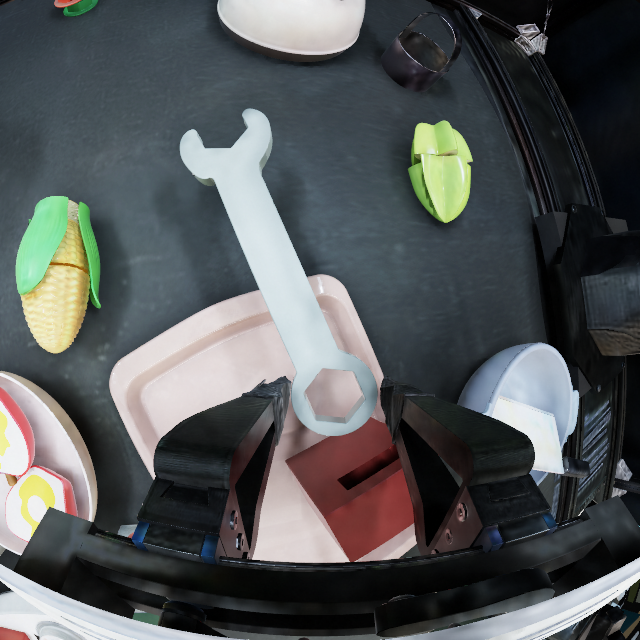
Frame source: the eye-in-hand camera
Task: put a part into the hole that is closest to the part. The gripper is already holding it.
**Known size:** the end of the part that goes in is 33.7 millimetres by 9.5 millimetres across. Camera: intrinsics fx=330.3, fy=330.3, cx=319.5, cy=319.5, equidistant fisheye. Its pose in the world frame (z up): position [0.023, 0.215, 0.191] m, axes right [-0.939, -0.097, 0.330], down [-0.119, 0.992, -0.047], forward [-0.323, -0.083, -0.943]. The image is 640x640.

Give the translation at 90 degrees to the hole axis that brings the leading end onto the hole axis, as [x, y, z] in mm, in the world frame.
[-3.2, -1.8, 1.2]

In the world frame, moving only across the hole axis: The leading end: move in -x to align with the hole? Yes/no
Yes

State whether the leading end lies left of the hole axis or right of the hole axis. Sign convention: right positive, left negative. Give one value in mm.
-3.8

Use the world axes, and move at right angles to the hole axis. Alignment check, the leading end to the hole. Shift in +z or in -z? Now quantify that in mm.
+z, 1.2 mm

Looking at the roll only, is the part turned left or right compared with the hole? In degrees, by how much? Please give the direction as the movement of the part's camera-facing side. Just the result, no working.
Left, 17°

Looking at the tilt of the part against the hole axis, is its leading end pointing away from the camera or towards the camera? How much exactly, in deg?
Towards, 3°

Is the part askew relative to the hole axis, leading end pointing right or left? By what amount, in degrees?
Right, 1°

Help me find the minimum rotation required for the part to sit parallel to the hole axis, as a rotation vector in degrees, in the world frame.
[-3, -2, 0]

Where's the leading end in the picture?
(350, 429)

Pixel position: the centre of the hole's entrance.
(375, 465)

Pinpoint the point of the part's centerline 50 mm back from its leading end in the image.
(305, 328)

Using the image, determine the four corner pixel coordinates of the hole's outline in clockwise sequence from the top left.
(336, 479), (398, 441), (412, 448), (347, 490)

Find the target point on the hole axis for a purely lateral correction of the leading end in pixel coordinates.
(358, 425)

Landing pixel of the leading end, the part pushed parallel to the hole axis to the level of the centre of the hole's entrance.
(367, 468)

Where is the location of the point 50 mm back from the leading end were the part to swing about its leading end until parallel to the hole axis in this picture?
(307, 328)
